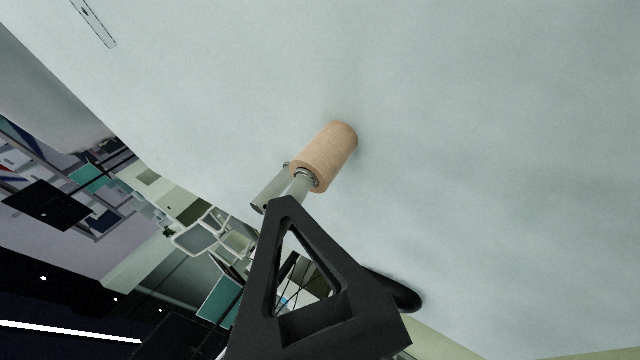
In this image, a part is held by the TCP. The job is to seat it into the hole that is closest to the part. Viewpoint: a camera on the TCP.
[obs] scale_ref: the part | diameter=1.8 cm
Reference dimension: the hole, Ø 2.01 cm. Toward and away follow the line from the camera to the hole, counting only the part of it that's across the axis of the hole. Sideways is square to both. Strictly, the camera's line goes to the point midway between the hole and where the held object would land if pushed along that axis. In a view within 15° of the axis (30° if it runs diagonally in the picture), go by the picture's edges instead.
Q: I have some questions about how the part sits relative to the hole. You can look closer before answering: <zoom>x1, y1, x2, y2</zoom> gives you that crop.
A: <zoom>260, 140, 360, 240</zoom>
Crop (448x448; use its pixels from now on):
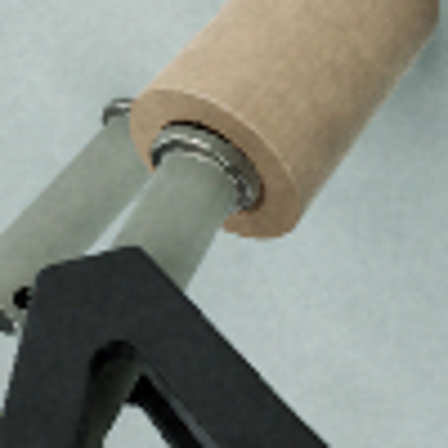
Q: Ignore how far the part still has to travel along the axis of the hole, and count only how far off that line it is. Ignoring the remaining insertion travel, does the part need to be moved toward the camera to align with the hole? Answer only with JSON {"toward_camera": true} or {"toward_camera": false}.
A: {"toward_camera": false}
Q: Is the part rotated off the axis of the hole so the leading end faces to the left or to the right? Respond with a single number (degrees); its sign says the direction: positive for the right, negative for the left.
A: -8
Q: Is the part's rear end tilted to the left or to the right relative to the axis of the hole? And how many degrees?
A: Right, 8°
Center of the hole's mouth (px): (211, 168)
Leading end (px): (208, 164)
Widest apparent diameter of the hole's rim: 126 px
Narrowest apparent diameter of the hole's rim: 63 px
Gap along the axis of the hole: 1.4 mm
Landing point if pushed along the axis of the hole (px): (213, 158)
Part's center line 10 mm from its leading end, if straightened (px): (171, 208)
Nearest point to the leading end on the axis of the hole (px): (206, 174)
